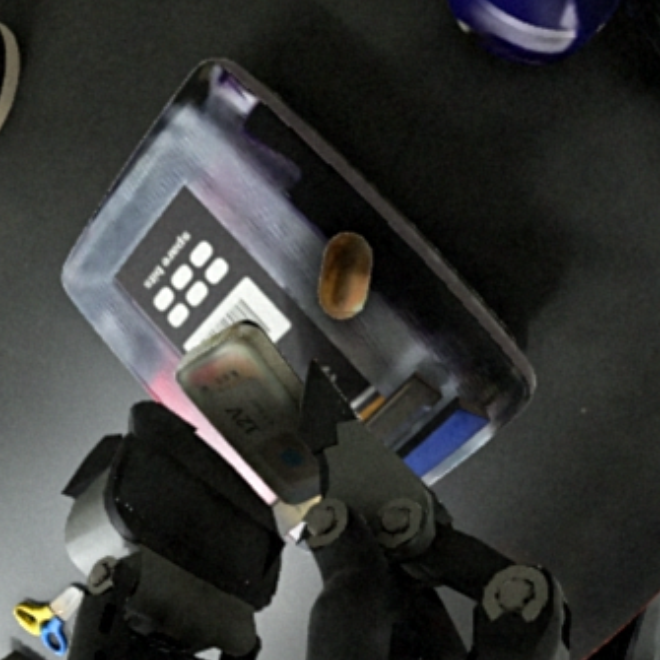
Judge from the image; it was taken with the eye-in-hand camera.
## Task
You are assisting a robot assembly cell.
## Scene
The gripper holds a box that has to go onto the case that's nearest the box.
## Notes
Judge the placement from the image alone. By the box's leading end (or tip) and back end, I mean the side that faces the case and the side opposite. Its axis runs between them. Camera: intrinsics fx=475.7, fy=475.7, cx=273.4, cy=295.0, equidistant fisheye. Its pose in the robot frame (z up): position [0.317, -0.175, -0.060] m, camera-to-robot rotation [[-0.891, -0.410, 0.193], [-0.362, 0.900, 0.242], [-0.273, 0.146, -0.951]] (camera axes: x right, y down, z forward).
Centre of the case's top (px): [261, 328]
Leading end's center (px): [274, 409]
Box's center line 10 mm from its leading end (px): [267, 431]
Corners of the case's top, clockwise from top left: [208, 57], [539, 397], [311, 560], [45, 268]
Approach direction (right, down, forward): [0.27, -0.15, 0.95]
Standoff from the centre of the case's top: 30.5 mm
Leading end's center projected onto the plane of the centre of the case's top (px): [299, 375]
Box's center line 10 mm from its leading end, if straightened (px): [263, 423]

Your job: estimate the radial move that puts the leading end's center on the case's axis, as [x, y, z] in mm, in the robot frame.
[18.0, -9.4, 0.0]

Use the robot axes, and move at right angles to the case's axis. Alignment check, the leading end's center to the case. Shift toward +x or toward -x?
+x

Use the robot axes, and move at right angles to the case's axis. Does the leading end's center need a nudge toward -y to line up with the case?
Yes

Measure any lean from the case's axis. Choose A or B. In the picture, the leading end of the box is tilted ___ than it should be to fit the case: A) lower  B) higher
B

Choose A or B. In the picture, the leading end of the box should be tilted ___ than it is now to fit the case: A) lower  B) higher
A

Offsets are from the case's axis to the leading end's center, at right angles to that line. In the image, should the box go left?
Yes

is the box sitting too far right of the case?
yes

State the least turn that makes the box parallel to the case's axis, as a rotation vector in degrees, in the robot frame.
[11, 10, 0]

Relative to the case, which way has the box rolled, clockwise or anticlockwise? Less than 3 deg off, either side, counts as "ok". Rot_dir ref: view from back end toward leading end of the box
Clockwise

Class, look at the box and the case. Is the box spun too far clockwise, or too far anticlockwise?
clockwise

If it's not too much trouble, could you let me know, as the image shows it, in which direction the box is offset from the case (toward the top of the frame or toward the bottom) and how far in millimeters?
Toward the bottom of the frame, 15.5 mm

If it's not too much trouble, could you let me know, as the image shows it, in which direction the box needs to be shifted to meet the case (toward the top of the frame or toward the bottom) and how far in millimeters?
Toward the top of the frame, 15.5 mm
